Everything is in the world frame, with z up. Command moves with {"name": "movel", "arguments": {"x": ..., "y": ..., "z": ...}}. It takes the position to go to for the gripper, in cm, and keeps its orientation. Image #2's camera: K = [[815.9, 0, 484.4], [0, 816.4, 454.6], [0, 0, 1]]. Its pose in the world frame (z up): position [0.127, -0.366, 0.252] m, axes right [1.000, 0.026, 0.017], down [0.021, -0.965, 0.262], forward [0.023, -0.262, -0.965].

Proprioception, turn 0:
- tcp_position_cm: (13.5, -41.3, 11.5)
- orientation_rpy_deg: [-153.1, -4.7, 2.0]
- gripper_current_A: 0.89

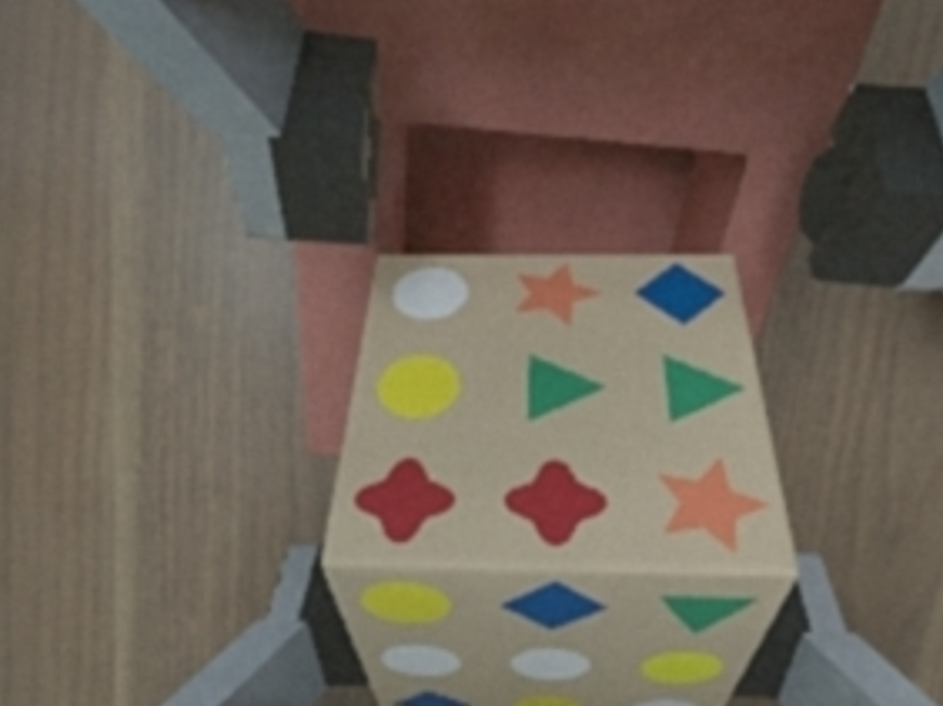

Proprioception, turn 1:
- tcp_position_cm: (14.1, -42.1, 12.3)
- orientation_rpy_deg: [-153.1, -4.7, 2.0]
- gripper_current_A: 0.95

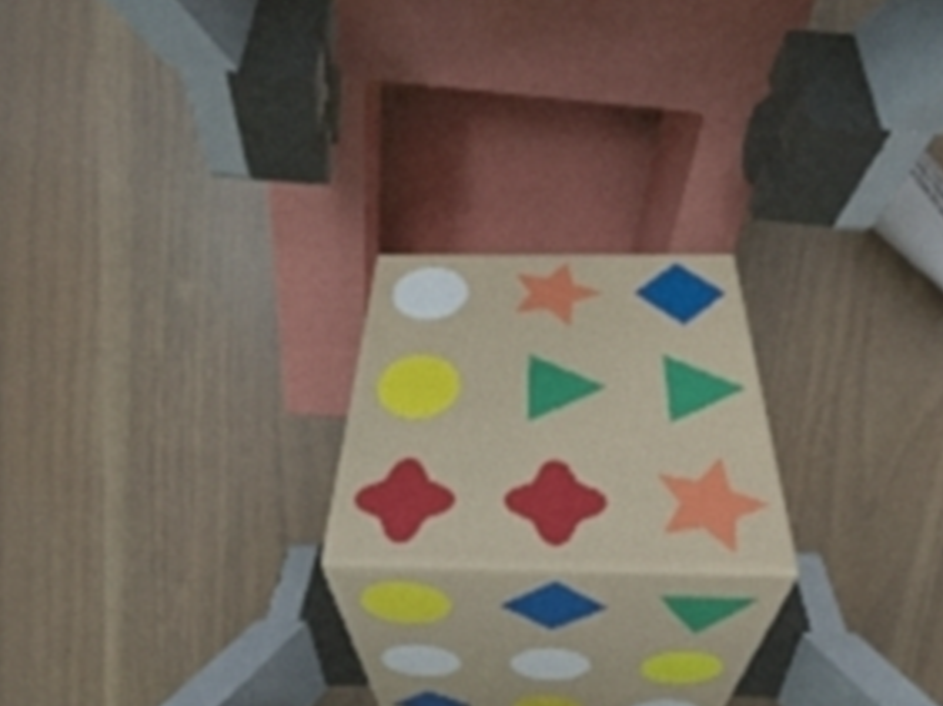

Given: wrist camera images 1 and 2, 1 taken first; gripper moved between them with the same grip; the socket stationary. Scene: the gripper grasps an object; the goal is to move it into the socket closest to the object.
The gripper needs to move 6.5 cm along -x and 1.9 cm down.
{"name": "movel", "arguments": {"x": 7.6, "y": -42.1, "z": 10.4}}
